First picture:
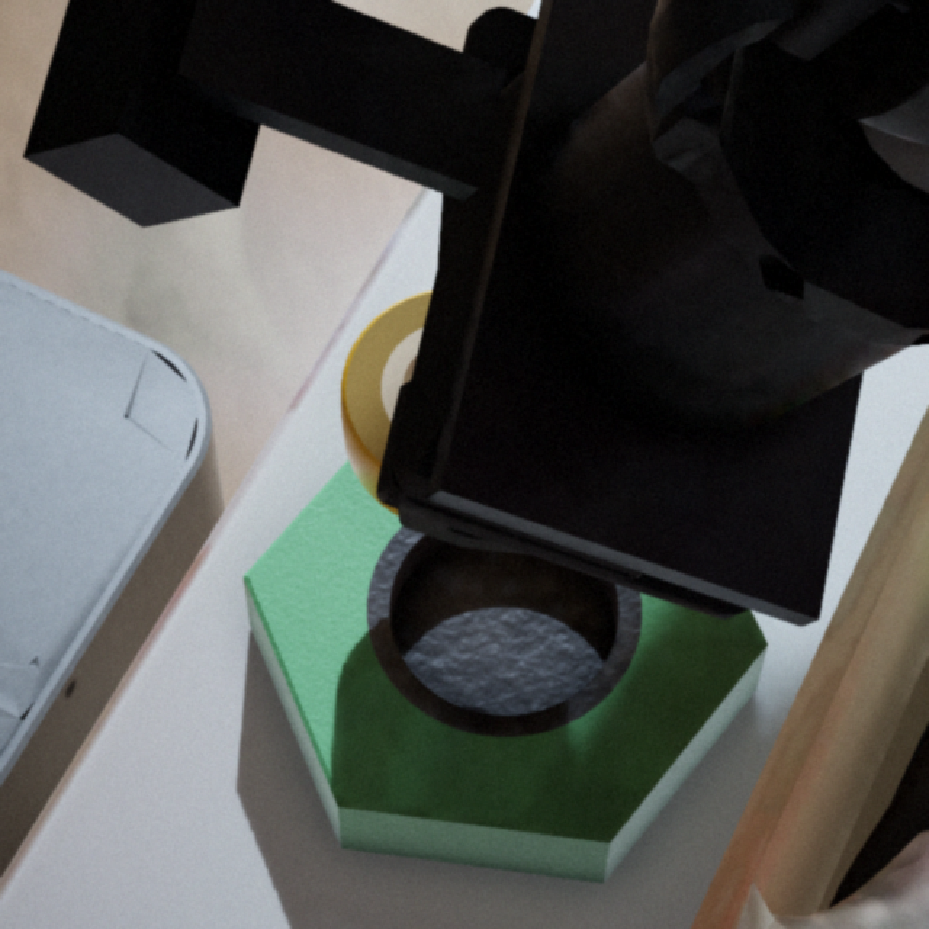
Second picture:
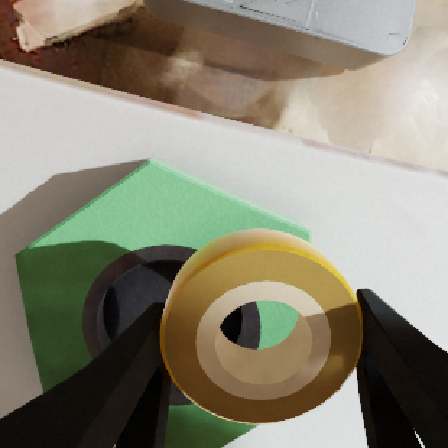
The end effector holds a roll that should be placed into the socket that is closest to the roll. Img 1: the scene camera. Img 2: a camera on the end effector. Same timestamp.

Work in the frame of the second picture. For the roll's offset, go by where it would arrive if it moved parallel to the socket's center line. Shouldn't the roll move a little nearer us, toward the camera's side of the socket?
No
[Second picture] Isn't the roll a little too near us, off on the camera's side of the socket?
Yes
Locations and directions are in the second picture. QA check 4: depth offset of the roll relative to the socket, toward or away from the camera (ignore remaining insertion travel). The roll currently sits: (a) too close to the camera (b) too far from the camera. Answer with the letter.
a
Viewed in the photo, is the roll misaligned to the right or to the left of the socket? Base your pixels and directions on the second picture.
Right
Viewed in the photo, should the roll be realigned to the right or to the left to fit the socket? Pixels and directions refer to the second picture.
Left
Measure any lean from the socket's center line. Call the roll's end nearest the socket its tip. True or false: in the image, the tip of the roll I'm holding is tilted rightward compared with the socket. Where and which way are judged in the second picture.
True
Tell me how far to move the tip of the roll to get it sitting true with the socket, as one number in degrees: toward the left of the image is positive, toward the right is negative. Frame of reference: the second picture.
3°
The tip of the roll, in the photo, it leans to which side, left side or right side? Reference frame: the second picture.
right
